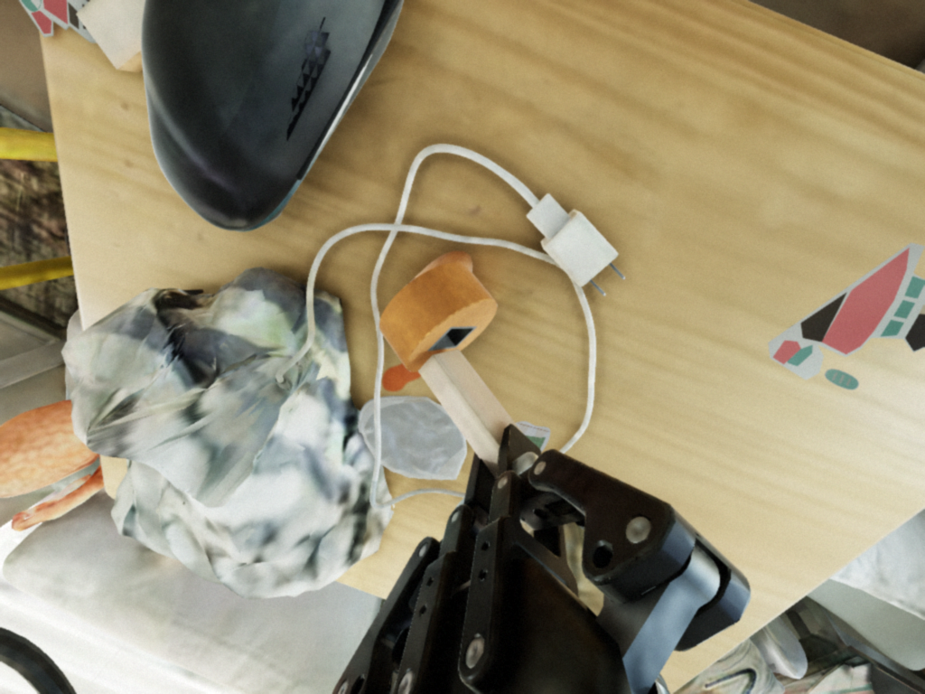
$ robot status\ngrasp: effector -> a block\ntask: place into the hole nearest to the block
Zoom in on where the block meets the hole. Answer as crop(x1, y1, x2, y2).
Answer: crop(380, 290, 560, 470)
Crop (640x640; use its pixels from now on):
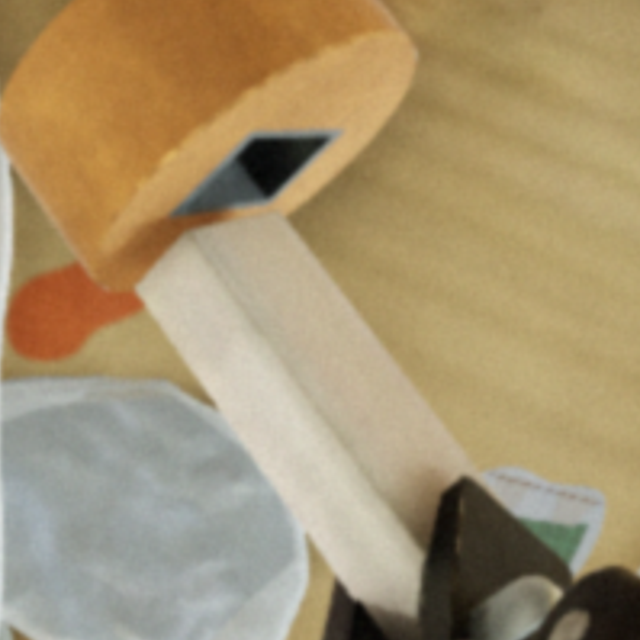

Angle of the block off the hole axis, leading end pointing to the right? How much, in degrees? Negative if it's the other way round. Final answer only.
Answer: 0

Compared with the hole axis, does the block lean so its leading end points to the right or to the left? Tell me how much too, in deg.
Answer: 0°

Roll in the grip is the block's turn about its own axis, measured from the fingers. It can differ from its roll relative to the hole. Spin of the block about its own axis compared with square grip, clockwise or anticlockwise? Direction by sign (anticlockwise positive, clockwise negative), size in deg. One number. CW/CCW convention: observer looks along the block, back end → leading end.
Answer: 8

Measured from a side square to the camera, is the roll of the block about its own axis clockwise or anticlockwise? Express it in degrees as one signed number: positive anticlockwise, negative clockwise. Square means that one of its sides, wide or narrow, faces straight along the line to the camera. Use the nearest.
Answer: 35

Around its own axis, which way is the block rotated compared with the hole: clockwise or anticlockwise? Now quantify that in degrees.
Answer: Anticlockwise, 6°

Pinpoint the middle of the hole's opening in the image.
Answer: (260, 171)

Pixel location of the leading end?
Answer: (207, 246)

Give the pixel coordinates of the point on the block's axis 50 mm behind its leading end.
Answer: (412, 524)

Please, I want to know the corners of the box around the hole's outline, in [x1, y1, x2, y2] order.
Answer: [183, 136, 332, 209]

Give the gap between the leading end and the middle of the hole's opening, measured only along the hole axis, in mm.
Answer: 5 mm

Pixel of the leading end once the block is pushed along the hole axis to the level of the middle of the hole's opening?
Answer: (189, 222)

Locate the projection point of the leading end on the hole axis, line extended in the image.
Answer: (279, 195)

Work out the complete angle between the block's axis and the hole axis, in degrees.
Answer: 0°
